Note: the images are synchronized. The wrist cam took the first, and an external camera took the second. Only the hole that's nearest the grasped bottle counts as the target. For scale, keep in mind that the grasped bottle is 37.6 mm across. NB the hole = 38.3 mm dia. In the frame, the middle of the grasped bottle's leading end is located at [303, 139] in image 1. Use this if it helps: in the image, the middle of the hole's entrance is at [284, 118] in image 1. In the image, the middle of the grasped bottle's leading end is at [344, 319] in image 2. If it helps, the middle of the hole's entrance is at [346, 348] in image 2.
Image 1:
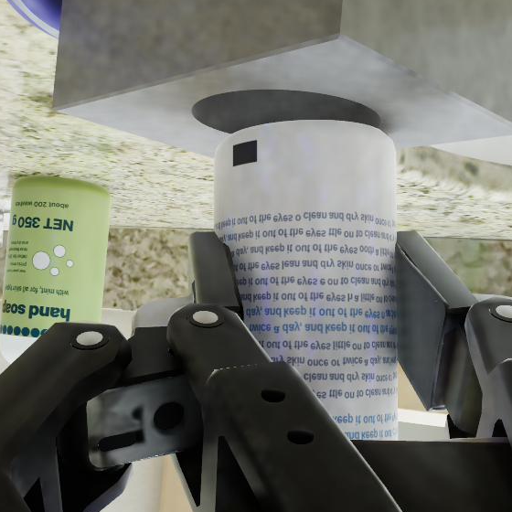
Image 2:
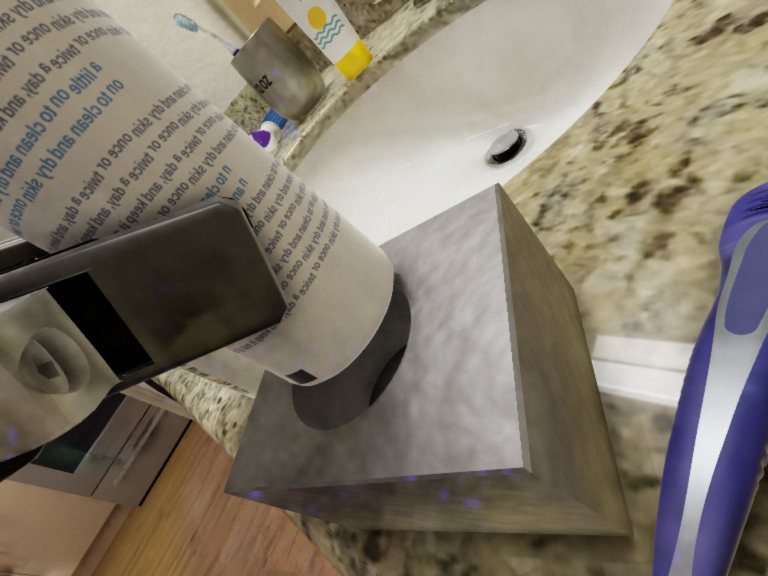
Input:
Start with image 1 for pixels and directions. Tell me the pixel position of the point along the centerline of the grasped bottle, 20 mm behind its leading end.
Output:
[303, 234]
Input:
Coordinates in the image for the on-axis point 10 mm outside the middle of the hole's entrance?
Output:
[280, 167]
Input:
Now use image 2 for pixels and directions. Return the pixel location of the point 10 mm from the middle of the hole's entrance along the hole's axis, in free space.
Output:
[315, 328]
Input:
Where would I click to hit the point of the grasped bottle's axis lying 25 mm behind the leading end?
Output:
[257, 259]
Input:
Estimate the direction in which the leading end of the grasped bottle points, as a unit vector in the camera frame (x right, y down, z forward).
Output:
[0.69, 0.55, 0.47]
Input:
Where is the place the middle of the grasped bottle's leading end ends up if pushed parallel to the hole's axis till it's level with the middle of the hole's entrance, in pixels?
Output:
[351, 324]
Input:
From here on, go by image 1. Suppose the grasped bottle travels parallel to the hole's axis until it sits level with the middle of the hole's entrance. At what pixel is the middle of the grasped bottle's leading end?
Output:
[304, 126]
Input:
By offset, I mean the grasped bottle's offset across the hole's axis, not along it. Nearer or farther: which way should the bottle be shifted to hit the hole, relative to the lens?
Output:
Nearer
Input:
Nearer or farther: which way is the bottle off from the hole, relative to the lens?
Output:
Farther
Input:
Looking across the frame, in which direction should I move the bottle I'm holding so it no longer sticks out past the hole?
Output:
To the left.
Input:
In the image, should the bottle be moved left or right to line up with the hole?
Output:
Left
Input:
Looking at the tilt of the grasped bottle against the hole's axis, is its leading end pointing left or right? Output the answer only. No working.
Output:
Left
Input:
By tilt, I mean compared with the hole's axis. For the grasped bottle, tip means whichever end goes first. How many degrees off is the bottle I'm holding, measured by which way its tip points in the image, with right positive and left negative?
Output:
-5°
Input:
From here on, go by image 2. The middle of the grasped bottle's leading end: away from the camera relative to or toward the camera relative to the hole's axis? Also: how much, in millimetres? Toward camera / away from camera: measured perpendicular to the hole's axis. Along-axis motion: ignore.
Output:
4 mm away
